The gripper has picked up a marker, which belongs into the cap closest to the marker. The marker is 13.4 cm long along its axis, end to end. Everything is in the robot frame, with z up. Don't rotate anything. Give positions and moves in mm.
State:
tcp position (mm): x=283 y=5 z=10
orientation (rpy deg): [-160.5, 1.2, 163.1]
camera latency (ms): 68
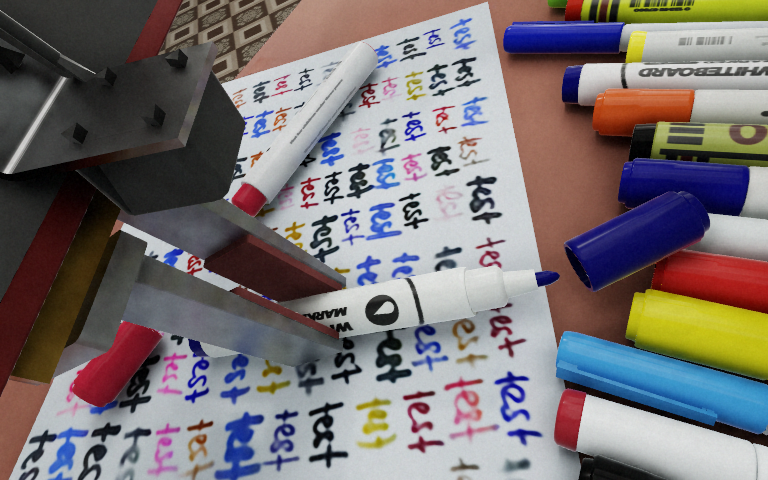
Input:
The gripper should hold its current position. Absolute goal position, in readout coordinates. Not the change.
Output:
x=283 y=5 z=10
